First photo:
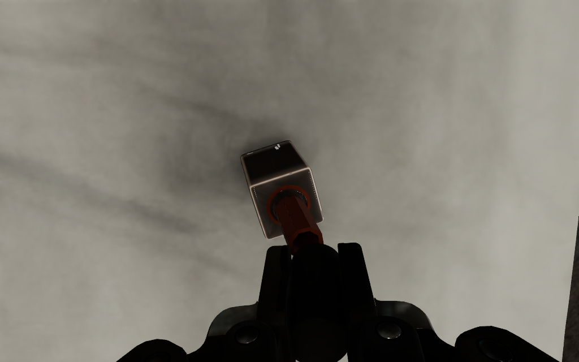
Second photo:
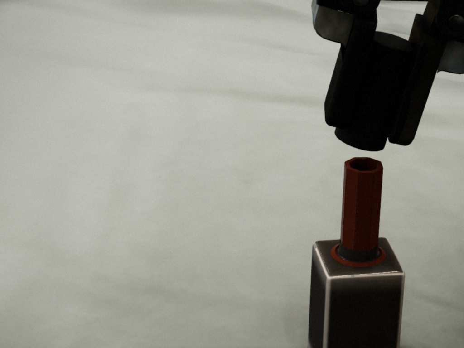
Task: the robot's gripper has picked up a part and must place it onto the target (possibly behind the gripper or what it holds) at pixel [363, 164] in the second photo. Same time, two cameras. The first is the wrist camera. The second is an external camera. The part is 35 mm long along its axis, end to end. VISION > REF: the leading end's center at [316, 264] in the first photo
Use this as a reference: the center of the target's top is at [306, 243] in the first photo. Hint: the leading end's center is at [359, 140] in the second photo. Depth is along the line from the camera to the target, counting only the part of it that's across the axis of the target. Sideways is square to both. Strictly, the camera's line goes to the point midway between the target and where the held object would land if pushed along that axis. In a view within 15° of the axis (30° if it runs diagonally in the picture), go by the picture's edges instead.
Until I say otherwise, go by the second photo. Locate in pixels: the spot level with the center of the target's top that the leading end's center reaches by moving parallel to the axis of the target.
[358, 158]

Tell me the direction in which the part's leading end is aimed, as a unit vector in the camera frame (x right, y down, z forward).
[-0.26, 0.89, 0.38]

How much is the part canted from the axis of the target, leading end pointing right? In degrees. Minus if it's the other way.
-14

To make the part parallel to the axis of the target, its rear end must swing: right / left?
left

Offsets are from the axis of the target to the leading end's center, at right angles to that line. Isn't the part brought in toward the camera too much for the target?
No

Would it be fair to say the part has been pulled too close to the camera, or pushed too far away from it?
pushed

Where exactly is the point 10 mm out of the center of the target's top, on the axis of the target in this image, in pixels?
[365, 136]

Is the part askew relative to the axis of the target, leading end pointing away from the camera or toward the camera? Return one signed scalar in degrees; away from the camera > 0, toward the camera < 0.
-4

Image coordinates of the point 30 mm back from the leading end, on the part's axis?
[387, 55]

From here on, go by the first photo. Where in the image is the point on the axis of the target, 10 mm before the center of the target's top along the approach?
[313, 258]

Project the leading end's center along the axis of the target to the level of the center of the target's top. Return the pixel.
[311, 254]

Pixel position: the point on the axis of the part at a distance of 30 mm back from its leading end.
[317, 330]
